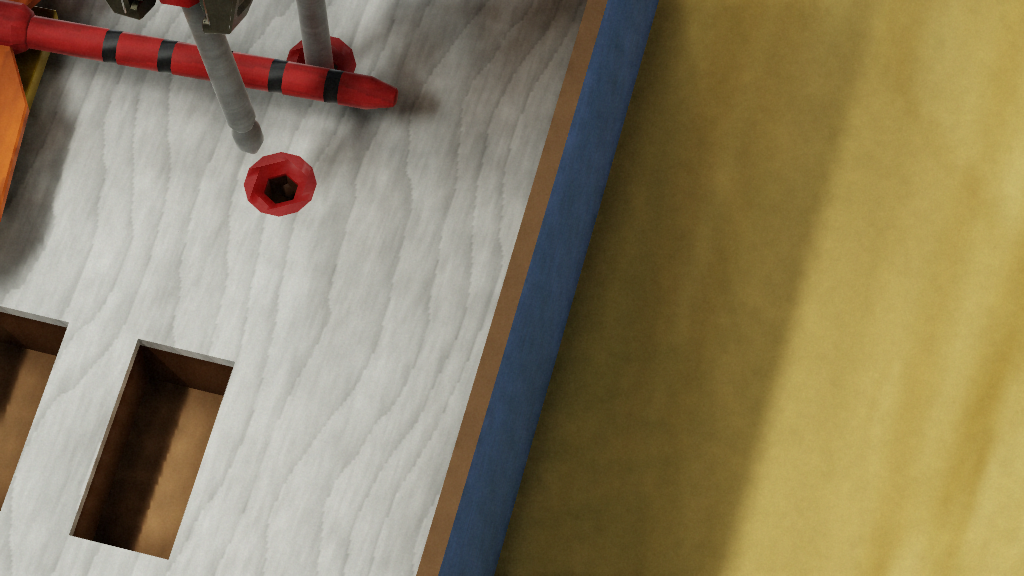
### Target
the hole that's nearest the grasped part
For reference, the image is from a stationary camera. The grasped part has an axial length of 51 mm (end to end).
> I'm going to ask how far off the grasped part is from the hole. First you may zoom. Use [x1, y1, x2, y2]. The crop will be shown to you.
[130, 20, 380, 270]
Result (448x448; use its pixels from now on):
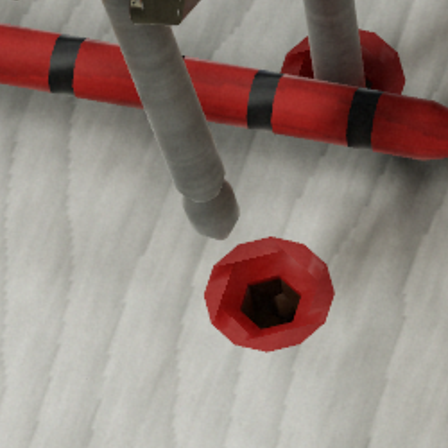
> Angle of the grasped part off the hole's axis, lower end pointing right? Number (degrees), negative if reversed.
6
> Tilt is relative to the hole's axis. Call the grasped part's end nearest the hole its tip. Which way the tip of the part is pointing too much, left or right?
It points too much to the right.
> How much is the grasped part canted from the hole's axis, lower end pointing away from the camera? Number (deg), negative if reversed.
-5
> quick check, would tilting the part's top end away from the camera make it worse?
yes
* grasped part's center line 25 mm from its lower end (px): (149, 48)
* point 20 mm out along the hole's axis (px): (247, 168)
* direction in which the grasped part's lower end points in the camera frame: [0.14, 0.50, 0.85]
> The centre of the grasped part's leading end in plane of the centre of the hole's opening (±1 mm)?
no
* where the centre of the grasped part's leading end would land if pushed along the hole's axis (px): (234, 305)
